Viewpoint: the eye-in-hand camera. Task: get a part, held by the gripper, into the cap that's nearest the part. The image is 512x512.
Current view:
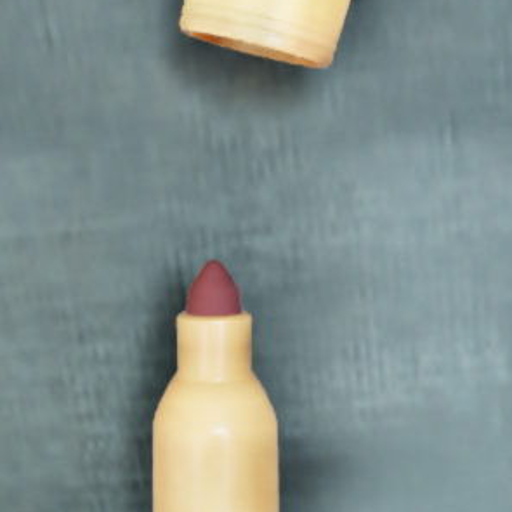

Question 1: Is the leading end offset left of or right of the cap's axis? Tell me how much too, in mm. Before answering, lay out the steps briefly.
Leading end at (213, 259), cap at (254, 49)
Gap along the axis ≈ 17.1 mm
Pushed straight in, it lands at (266, 48)
Its miss has a component of 11.1 px right
Scale that way ≈ 12.32 px/mm
Offset = 11.1 / 12.32 = 0.9 mm
Answer: right, 0.9 mm
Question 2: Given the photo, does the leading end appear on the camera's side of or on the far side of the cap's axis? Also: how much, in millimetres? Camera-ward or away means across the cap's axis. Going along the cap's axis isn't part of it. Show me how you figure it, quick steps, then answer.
Leading end at (213, 259), cap at (254, 49)
Gap along the axis ≈ 17.1 mm
Pushed straight in, it lands at (266, 48)
Its miss has a component of 4.5 px towards the camera
Scale that way ≈ 0.94 px/mm
Offset = 4.5 / 0.94 = 4.8 mm
Answer: camera's side, 4.8 mm
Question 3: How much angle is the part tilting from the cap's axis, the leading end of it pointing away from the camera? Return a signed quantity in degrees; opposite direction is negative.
+5
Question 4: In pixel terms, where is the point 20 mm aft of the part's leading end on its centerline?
(215, 484)
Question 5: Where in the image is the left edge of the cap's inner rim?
(188, 33)
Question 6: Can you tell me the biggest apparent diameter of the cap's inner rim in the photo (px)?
134 px
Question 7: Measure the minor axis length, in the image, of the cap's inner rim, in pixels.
10 px
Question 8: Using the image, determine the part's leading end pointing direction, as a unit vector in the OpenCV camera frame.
[-0.01, -0.98, -0.22]
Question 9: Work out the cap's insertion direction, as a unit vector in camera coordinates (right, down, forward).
[0.23, -0.93, -0.30]
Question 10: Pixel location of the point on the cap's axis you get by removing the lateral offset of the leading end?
(205, 248)
